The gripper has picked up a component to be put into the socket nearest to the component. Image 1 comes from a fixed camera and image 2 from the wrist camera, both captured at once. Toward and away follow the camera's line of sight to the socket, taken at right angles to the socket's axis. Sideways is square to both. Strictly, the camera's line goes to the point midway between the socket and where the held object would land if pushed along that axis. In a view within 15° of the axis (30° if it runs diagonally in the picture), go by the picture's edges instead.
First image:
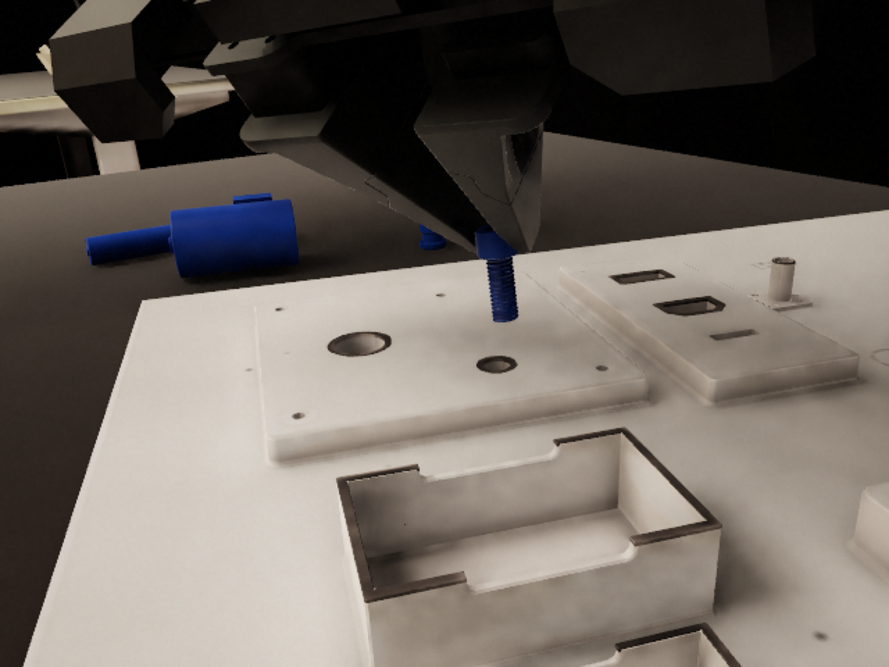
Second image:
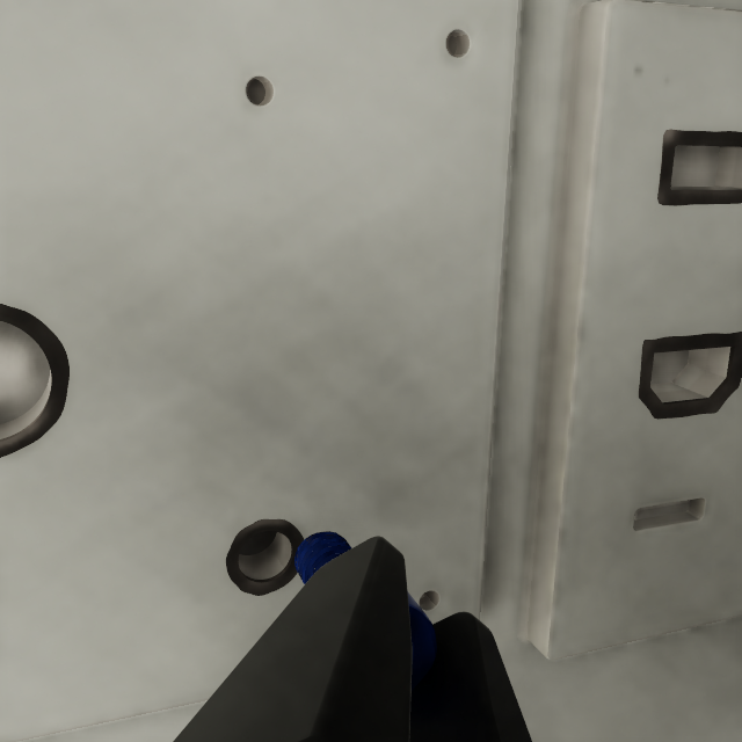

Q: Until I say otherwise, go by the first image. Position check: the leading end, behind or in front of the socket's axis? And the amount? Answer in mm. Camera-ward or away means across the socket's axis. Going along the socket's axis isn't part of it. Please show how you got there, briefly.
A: The first image: leading end at [505, 318], socket at [496, 364]
The second image: leading end at [322, 556], socket at [266, 556]
Let g be the gap along the axis, d the offset away from the first image's camera, and s the offset to the right in the first image
s ≈ 3.1 mm
In the first image it looks 14.2 mm out along the axis: 0.91 g + 0.41 d = 14.2
In the second image it looks 4.0 mm out along the axis: 0.52 g - 0.63 d + 0.58 s = 4.0
Solving: g = 12.5 mm, d = 6.8 mm
Final answer: Behind, 6.8 mm
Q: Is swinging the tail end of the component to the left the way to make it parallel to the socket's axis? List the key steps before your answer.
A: Leading end at [505, 318]
20 mm back along its center line: [498, 255]
If it were straight, that would be at [504, 255]
The difference has a component of 5.7 px to the left
At about 3.34 px/mm, that's 5.7 / 3.34 = 1.7 mm
Its tail end leans asin(1.7 / 20) = 5° that way, so its leading end points to the right
Final answer: No
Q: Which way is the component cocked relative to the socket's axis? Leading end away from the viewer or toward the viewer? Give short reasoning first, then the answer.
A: If it were straight, the component would be seen about 69° from end-on
It's seen about 72° from end-on
Its tail end leans 72 - 69 = 3° away from the viewer, so its leading end points toward the viewer
Final answer: Toward
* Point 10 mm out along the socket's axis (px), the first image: [495, 334]
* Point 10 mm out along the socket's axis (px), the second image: [283, 588]
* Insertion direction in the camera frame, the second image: [-0.37, -0.26, 0.89]
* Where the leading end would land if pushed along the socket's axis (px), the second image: [297, 520]
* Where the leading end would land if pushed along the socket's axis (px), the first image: [506, 355]
